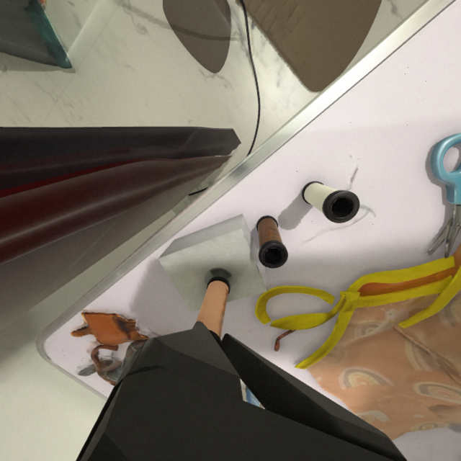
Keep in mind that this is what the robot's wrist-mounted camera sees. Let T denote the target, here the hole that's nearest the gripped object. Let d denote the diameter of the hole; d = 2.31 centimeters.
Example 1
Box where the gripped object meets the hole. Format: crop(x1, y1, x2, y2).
crop(140, 240, 260, 360)
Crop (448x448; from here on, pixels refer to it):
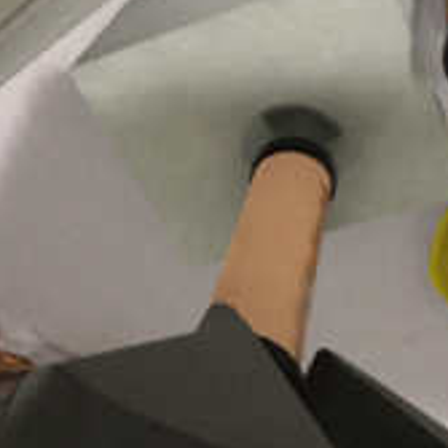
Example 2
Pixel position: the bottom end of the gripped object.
(295, 170)
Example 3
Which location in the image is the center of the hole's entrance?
(295, 150)
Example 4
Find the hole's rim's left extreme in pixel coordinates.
(242, 138)
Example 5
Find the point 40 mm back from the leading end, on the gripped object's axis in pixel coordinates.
(261, 324)
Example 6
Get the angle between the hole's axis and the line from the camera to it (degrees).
37°
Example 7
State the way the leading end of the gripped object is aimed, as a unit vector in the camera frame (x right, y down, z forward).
[0.08, -0.36, 0.93]
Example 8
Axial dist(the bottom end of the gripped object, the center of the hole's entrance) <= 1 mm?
Yes
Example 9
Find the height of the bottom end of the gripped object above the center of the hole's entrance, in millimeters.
0.4 mm
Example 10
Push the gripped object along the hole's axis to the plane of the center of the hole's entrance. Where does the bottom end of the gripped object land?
(295, 169)
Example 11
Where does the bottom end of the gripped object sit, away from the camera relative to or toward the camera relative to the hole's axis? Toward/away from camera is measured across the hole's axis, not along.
Away
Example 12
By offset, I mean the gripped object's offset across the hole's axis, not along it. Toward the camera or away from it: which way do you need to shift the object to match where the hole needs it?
Toward
